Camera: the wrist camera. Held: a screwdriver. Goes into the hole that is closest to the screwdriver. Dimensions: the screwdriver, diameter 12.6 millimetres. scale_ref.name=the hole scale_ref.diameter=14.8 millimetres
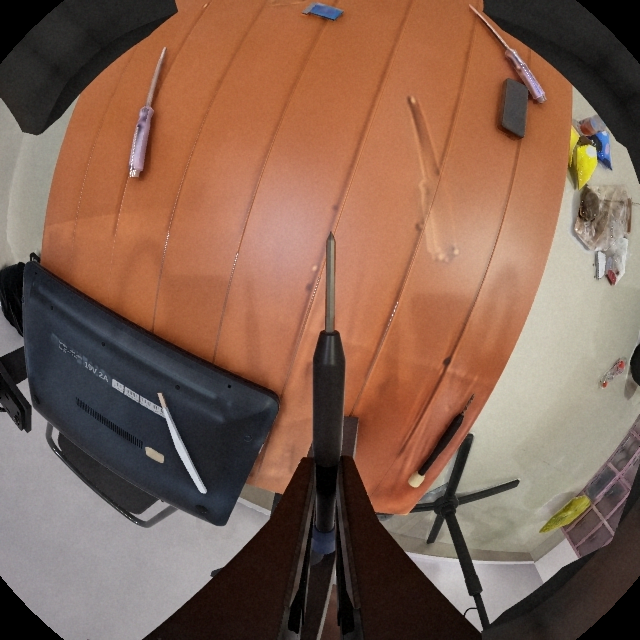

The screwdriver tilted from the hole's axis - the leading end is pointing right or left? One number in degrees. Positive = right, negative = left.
0

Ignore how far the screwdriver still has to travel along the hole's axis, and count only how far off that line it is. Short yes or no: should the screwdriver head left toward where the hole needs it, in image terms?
Yes

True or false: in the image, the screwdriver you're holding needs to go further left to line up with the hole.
True

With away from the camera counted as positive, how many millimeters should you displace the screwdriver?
-2.2 mm

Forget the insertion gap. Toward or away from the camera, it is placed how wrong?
Too far away from the camera

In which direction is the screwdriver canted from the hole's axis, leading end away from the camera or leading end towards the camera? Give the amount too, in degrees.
0°
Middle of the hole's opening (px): (308, 553)
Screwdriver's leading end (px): (324, 544)
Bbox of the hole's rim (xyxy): [292, 540, 324, 565]
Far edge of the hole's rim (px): (308, 540)
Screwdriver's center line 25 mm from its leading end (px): (325, 517)
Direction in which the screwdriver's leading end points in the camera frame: [-0.01, 0.97, 0.26]
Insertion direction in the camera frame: [0.00, 0.96, 0.27]
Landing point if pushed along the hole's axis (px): (324, 549)
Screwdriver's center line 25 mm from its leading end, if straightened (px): (324, 517)
